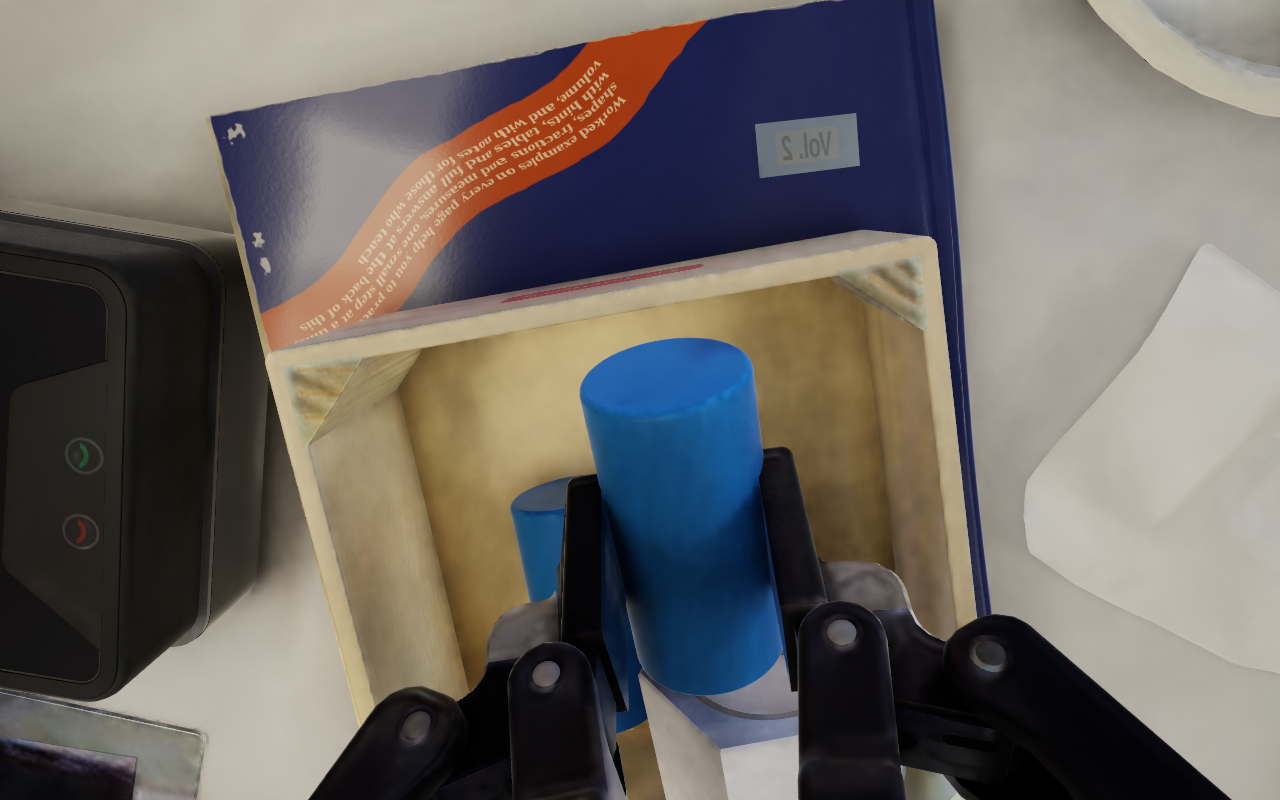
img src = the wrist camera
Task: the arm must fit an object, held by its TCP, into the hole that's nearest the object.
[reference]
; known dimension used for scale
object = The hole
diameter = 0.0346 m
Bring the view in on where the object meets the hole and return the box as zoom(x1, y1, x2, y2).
zoom(430, 150, 1080, 800)
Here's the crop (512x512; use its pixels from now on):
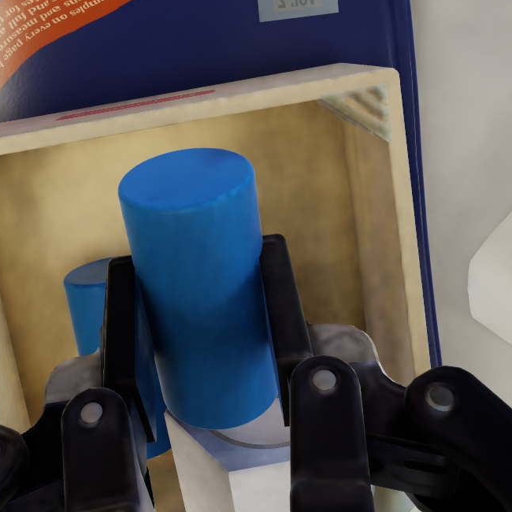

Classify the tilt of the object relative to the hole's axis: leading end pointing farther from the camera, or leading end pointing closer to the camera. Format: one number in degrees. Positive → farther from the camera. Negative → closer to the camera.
1

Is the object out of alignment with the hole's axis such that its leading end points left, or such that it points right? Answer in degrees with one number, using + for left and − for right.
0

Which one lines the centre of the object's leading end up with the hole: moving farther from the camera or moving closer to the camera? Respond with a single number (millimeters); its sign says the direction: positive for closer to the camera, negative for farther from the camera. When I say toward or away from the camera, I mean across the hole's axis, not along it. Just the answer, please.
-3.9

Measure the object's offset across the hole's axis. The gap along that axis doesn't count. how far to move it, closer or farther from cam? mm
farther, 3.9 mm
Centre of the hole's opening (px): [266, 393]
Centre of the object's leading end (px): [221, 387]
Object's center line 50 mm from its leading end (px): [191, 215]
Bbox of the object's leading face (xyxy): [163, 348, 280, 432]
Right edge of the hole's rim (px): [332, 384]
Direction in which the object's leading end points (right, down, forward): [0.17, 0.88, 0.45]
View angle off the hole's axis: 47°
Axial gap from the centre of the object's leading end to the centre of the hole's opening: 7.5 mm
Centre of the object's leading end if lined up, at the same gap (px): [262, 371]
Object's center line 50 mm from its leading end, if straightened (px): [190, 214]
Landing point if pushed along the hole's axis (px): [224, 409]
